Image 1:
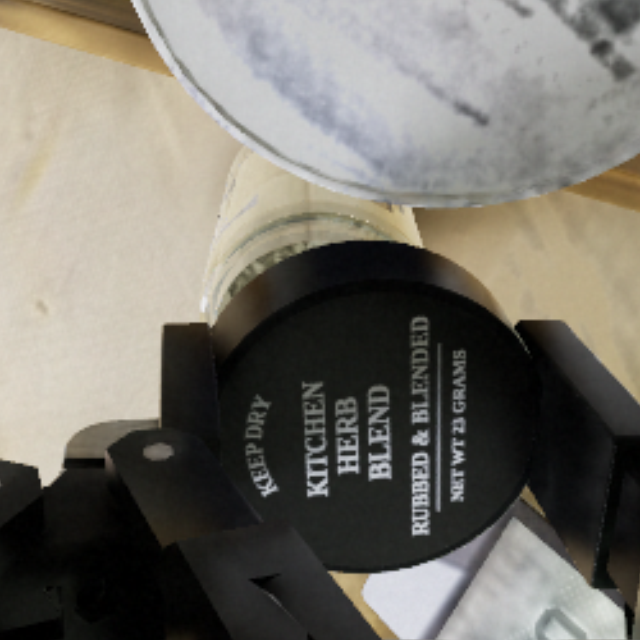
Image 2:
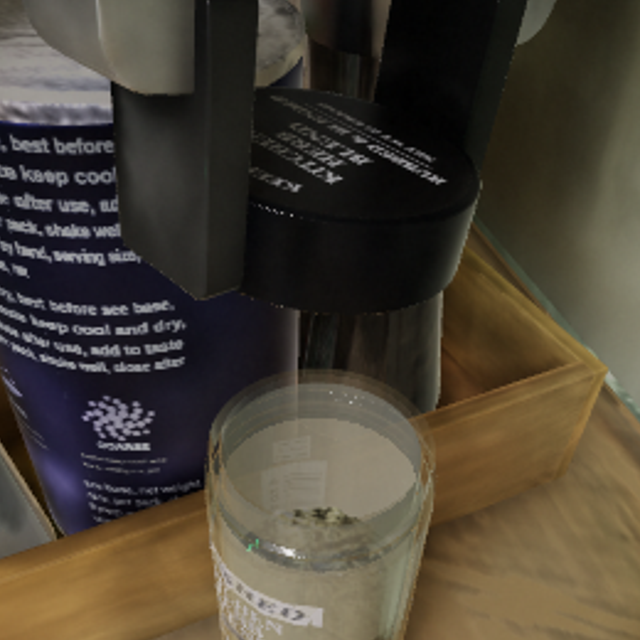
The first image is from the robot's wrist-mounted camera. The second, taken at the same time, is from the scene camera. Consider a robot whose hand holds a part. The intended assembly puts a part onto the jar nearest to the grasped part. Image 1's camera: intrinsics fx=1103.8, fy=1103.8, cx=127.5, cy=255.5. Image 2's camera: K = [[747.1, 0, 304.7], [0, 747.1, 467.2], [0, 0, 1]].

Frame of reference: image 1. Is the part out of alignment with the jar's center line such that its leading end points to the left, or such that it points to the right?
left

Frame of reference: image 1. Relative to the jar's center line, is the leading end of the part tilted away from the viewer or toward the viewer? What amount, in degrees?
toward, 4.1°

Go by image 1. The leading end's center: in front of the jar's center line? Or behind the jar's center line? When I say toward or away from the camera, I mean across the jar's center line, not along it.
in front

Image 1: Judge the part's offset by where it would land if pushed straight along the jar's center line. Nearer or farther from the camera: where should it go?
farther
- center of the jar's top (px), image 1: [317, 341]
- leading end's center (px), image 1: [355, 387]
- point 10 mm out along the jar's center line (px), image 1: [318, 363]
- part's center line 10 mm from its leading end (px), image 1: [367, 422]
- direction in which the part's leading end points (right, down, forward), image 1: [0.02, -0.39, 0.92]
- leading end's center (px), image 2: [312, 231]
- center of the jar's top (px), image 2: [321, 441]
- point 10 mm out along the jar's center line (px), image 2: [323, 402]
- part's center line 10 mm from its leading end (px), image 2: [322, 172]
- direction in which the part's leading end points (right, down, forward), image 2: [-0.15, 0.70, 0.70]
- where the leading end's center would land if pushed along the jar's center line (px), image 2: [307, 404]
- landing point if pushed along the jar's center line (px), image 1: [346, 294]

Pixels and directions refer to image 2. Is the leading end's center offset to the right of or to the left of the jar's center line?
left
